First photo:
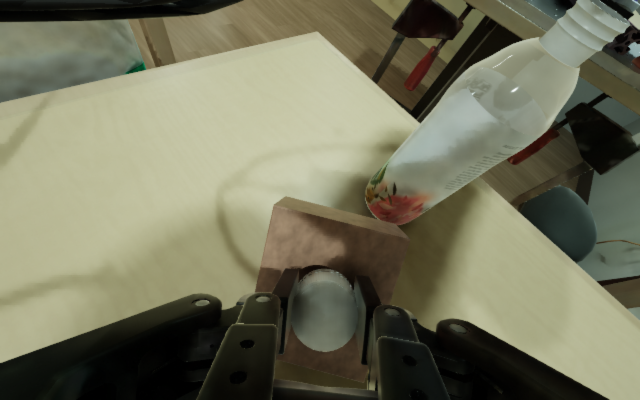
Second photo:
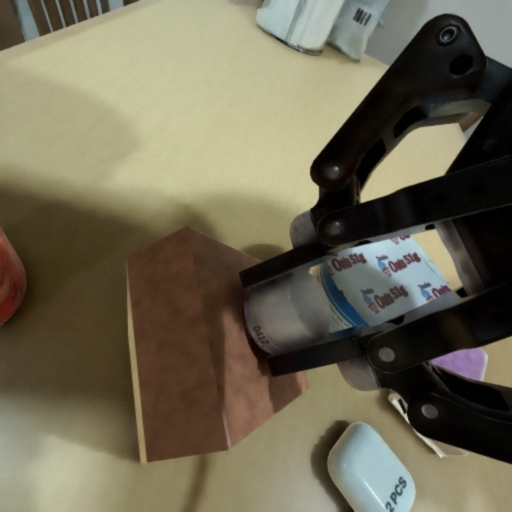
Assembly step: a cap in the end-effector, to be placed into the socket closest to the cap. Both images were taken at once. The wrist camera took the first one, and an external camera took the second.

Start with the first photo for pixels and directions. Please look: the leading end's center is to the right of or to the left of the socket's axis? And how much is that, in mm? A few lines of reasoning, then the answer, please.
Leading end at (324, 300), socket at (317, 293)
Gap along the axis ≈ 5.6 mm
Pushed straight in, it lands at (324, 294)
Its miss has a component of 7.4 px to the right
Scale that way ≈ 1.82 px/mm
Offset = 7.4 / 1.82 = 4.1 mm
Answer: 4.1 mm right
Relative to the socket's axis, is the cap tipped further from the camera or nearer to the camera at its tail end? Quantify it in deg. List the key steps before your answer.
Leading end at (324, 300)
20 mm back along its center line: (324, 313)
If it were straight, that would be at (322, 326)
The difference has a component of 11.8 px nearer to the camera
At about 2.05 px/mm, that's 11.8 / 2.05 = 5.8 mm
Its tail end leans asin(5.8 / 20) = 17° that way, so its leading end points further from the camera
Answer: 17° nearer
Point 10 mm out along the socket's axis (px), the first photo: (316, 304)
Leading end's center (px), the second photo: (269, 317)
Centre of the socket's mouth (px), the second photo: (260, 329)
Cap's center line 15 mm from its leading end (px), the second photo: (295, 308)
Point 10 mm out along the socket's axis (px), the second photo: (280, 323)
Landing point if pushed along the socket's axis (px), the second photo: (258, 320)
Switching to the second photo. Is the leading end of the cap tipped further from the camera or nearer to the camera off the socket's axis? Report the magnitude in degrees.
17° further
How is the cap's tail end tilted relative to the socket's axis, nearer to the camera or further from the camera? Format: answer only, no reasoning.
Nearer
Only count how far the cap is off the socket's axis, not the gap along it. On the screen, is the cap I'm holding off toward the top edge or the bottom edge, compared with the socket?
top
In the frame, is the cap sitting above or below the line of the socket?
Above
